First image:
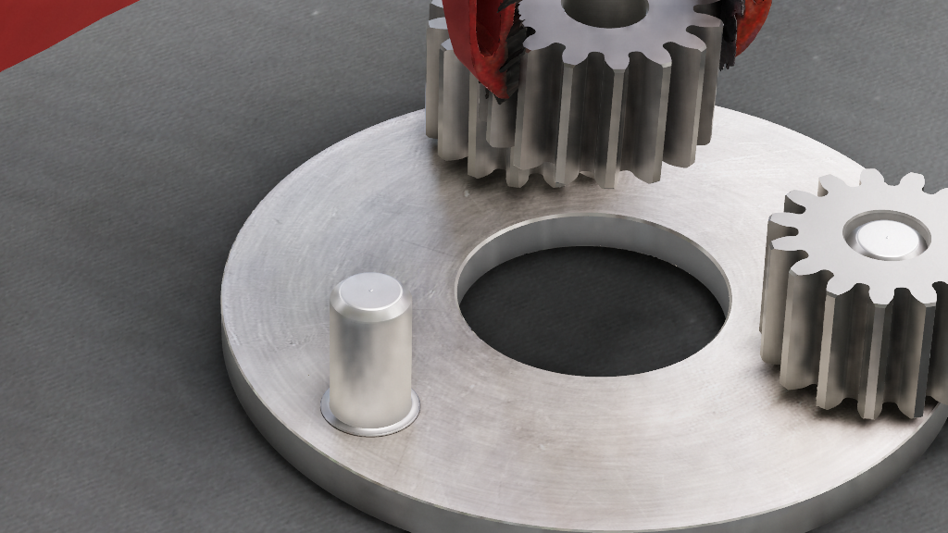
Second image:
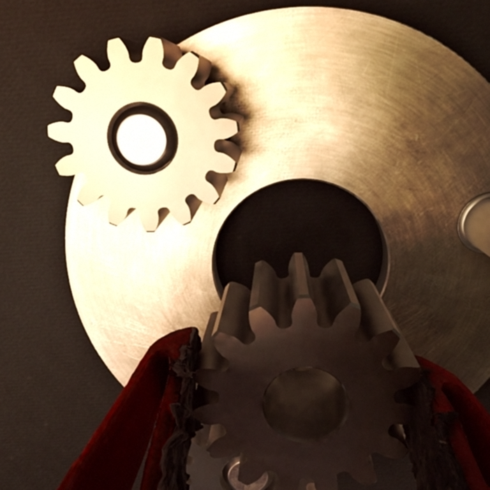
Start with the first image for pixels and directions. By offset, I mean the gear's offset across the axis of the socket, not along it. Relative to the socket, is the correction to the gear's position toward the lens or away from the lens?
Toward the lens
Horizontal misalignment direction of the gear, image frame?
left
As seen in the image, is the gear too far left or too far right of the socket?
Too far left
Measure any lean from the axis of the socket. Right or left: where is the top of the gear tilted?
right
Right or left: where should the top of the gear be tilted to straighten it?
left
